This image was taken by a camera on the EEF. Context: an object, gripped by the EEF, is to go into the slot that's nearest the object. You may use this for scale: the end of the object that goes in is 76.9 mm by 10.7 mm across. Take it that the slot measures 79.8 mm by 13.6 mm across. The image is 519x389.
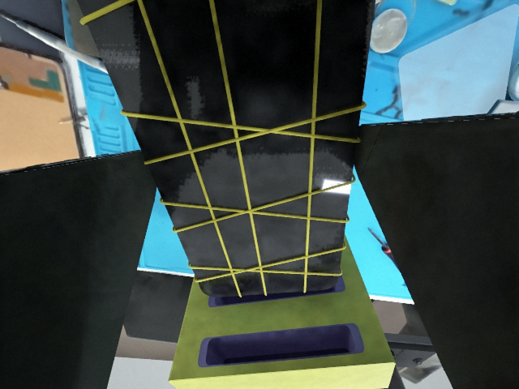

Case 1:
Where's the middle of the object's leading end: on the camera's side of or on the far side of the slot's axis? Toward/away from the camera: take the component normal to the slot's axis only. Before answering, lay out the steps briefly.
Leading end at [269, 288], slot at [274, 289]
Gap along the axis ≈ 18.6 mm
Pushed straight in, it lands at [275, 305]
Its miss has a component of 16.3 px towards the camera
Scale that way ≈ 1.46 px/mm
Offset = 16.3 / 1.46 = 11.2 mm
=> camera's side
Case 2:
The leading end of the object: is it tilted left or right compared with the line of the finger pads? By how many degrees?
0°
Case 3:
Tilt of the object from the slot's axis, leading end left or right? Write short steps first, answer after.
Leading end at [269, 288]
50 mm back along its center line: [260, 224]
If it were straight, that would be at [250, 226]
The difference has a component of 10.6 px right
At about 2.22 px/mm, that's 10.6 / 2.22 = 4.8 mm
Its rear end leans asin(4.8 / 50) = 6° that way, so its leading end points left
=> left
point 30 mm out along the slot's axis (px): [265, 260]
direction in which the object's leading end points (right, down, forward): [0.11, 0.80, 0.58]
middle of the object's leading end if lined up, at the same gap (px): [268, 271]
